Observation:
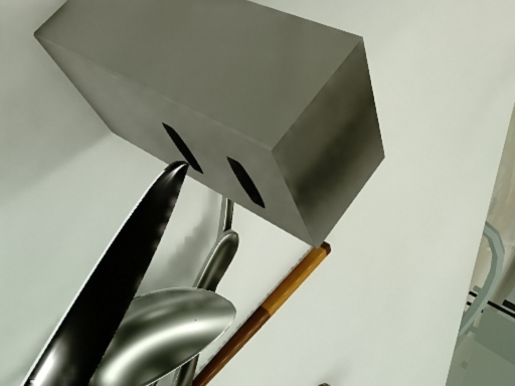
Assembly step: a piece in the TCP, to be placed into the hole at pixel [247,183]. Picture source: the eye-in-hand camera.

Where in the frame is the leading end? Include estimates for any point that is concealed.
[185, 160]
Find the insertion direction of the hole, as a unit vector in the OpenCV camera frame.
[0.60, -0.75, 0.27]
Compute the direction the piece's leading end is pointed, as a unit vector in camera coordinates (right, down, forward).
[0.43, -0.83, 0.35]
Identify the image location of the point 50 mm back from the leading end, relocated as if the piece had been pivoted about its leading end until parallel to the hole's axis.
[35, 335]
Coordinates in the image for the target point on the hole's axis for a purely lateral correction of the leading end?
[232, 201]
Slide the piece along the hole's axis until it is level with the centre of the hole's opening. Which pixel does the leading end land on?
[200, 143]
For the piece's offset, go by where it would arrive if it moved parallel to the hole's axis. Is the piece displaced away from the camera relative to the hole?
No
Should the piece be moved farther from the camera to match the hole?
Yes
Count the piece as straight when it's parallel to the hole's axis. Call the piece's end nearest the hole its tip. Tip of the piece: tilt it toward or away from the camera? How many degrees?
Toward, 6°
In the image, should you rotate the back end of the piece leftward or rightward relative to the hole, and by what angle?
Leftward, 10°
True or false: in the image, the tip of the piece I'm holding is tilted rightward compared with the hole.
False
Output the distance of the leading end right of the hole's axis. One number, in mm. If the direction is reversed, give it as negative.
-14.7
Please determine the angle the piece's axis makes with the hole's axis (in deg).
12 degrees
